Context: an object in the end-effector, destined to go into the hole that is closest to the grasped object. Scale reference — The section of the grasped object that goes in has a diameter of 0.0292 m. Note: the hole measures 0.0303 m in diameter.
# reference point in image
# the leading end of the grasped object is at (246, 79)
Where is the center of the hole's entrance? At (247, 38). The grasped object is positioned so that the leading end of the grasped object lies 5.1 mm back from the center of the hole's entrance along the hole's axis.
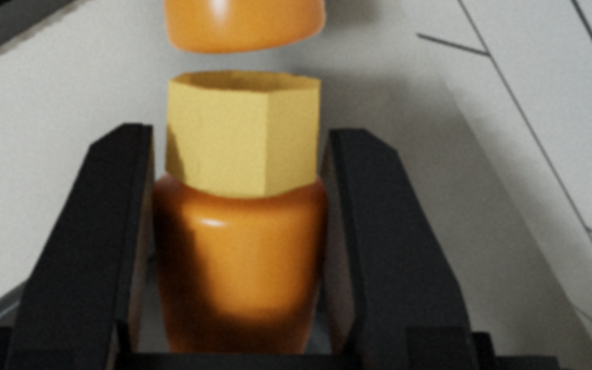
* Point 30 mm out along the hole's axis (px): (261, 163)
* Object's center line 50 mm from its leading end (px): (237, 331)
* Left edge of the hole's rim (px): (181, 45)

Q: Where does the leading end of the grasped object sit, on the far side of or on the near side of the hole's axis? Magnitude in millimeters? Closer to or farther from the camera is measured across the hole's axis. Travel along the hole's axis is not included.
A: Hard to tell from this view: probably between 26.0 mm to the near side and 16.0 mm to the near side. A closer look or another angle would help.
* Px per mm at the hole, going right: 4.3

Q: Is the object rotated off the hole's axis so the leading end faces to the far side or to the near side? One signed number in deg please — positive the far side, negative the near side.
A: 5.5
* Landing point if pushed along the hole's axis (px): (244, 54)

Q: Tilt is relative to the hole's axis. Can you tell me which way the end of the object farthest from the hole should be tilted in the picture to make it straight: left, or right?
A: Right

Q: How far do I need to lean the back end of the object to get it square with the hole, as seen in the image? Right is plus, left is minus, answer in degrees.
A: 8.7°
